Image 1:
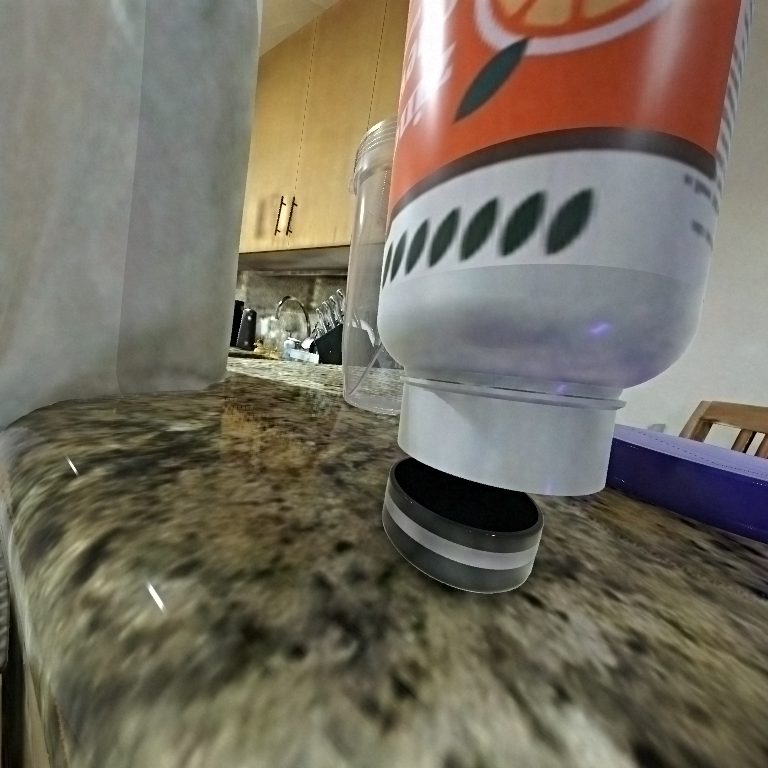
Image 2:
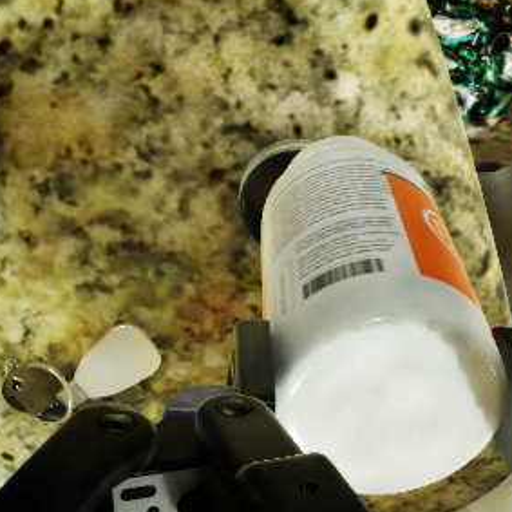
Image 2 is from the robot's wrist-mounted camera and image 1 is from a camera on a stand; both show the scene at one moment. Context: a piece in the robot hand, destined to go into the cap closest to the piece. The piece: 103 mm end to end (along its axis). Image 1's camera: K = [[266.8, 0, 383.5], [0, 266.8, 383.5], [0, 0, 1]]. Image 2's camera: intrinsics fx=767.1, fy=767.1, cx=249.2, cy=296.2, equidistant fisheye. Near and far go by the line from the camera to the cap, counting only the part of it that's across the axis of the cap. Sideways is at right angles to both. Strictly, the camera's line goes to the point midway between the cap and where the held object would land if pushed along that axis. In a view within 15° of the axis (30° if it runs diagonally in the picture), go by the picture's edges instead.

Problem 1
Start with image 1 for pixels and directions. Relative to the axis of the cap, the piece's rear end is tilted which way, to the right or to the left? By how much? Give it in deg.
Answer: 5° left
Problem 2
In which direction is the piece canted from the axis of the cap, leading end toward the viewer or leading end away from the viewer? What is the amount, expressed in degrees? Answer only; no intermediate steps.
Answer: 2° toward
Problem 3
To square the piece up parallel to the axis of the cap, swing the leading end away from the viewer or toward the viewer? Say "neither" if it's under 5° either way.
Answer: neither
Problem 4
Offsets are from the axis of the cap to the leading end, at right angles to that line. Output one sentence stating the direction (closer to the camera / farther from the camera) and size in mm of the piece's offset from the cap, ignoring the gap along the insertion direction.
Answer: The piece is 17 mm closer to the camera.
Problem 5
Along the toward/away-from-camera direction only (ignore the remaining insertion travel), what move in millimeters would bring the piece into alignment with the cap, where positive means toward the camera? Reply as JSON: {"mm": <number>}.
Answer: {"mm": -17}
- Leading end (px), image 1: (487, 451)
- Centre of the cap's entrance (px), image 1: (461, 485)
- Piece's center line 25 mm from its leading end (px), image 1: (504, 327)
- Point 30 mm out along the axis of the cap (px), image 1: (485, 377)
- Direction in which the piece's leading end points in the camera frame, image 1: [-0.11, 0.99, 0.06]
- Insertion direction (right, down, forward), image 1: [-0.17, 0.98, 0.12]
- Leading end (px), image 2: (341, 190)
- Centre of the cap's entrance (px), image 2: (298, 206)
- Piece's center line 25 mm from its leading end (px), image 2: (349, 228)
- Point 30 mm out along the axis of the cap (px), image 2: (302, 243)
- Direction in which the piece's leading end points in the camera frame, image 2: [0.00, -0.56, 0.83]
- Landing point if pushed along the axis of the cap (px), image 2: (336, 173)
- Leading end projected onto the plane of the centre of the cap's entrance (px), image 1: (471, 523)
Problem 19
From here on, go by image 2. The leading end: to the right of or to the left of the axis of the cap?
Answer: Right
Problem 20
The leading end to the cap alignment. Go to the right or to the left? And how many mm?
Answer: 15 mm left
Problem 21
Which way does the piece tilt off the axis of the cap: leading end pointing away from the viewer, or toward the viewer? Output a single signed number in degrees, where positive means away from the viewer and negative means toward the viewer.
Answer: -5
